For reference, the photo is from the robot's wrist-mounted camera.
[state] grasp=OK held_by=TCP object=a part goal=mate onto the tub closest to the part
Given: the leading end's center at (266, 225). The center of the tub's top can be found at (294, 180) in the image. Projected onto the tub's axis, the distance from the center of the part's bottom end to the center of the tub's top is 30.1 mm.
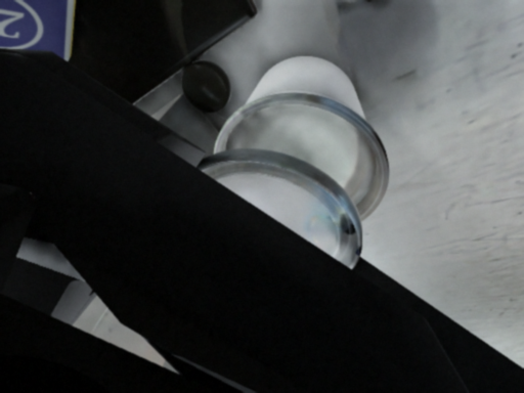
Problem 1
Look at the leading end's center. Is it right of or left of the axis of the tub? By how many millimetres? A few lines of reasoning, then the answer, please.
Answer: Leading end at (266, 225), tub at (294, 180)
Gap along the axis ≈ 30.1 mm
Pushed straight on, it lands at (279, 184)
Its miss has a component of 13.6 px left
Scale that way ≈ 1.86 px/mm
Offset = 13.6 / 1.86 = 7.3 mm
So: left, 7.3 mm
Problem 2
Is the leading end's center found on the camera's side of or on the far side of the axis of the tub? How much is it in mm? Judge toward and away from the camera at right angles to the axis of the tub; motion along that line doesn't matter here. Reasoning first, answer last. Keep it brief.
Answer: Leading end at (266, 225), tub at (294, 180)
Gap along the axis ≈ 30.1 mm
Pushed straight on, it lands at (279, 184)
Its miss has a component of 8.0 px away from the camera
Scale that way ≈ 1.41 px/mm
Offset = 8.0 / 1.41 = 5.7 mm
So: far side, 5.7 mm
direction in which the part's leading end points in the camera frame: [0.26, -0.66, 0.70]
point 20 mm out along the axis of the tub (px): (287, 206)
